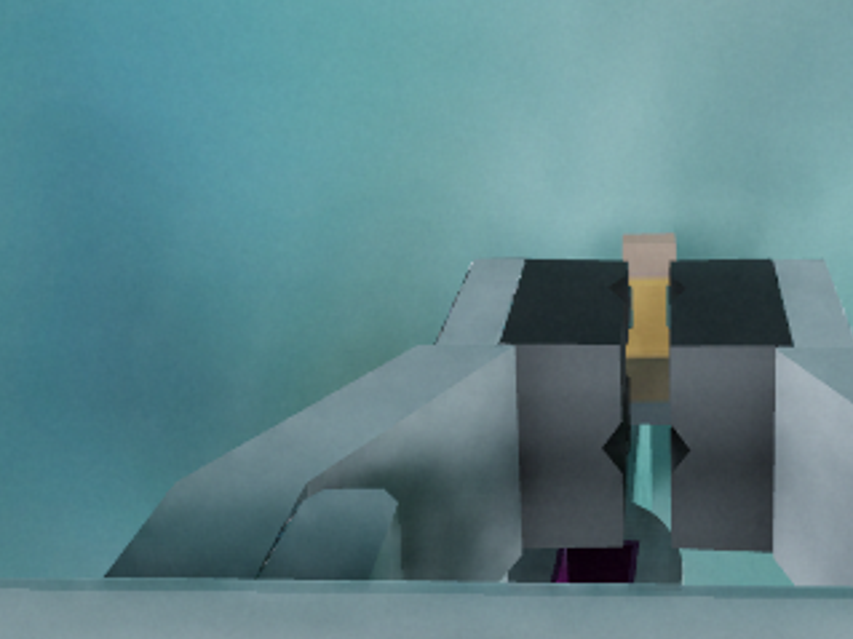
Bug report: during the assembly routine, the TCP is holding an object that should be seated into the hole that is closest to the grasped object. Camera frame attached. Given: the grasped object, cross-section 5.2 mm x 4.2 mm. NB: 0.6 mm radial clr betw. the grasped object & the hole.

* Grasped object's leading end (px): (651, 409)
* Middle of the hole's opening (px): (595, 567)
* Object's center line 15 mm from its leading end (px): (649, 264)
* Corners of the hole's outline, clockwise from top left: (566, 539), (632, 545), (625, 597), (555, 591)
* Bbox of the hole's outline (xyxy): [555, 539, 632, 597]
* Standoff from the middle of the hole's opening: 11.5 mm
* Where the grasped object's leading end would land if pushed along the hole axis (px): (652, 507)
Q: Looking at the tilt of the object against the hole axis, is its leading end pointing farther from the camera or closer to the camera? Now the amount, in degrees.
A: Closer, 5°
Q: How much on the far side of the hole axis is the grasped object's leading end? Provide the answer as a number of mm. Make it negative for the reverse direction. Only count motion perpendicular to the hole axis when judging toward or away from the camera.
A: 6.4
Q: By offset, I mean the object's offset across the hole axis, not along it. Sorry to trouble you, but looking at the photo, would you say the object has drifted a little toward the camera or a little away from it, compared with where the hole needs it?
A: away
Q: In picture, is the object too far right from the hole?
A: Yes
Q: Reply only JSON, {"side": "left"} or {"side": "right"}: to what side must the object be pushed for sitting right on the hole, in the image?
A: {"side": "left"}
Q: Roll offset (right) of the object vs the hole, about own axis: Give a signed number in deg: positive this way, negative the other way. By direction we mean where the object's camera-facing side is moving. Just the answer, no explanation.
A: 6
